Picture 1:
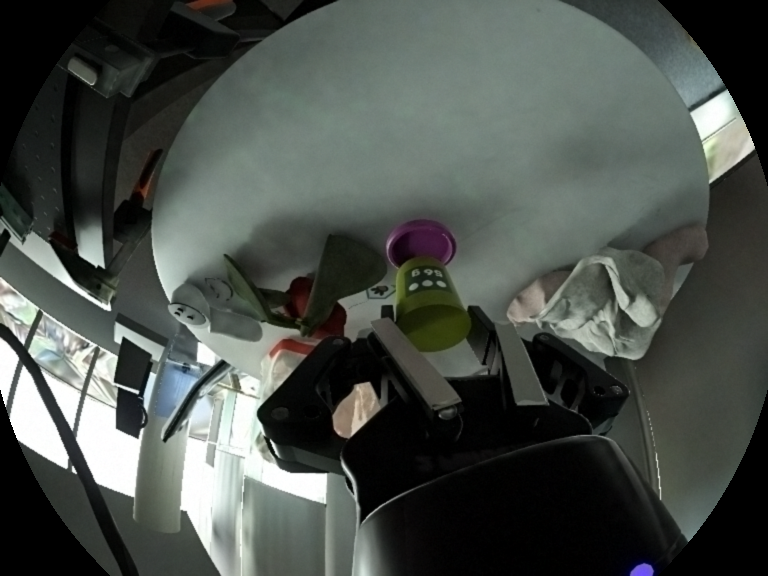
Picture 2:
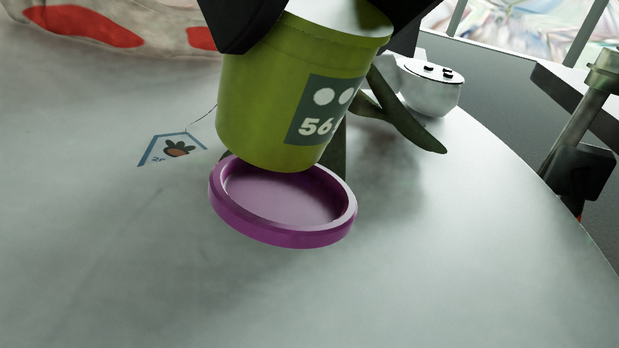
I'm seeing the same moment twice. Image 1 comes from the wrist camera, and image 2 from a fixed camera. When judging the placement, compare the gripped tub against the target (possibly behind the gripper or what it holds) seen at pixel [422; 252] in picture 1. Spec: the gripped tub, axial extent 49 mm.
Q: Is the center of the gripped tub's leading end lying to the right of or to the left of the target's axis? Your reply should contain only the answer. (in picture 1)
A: Left

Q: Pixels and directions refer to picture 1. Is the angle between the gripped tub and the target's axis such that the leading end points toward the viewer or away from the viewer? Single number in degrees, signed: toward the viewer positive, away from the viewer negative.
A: -9

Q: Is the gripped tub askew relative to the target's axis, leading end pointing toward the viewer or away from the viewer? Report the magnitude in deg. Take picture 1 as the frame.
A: Away, 9°

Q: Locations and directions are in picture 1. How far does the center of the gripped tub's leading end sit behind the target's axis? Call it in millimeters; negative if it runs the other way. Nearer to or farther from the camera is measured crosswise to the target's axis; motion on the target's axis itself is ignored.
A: 12.8
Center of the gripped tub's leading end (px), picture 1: [422, 276]
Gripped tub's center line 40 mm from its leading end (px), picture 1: [428, 319]
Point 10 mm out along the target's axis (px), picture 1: [423, 262]
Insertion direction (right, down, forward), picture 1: [0.01, -0.80, 0.60]
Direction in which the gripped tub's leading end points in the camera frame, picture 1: [0.00, -0.69, 0.72]
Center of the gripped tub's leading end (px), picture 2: [268, 138]
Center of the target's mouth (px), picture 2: [286, 185]
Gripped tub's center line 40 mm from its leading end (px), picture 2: [309, 27]
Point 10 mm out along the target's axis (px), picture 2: [292, 160]
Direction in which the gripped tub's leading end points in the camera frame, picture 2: [-0.34, 0.76, 0.56]
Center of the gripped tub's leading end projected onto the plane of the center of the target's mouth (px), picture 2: [261, 166]
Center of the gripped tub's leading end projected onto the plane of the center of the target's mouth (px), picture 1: [420, 264]
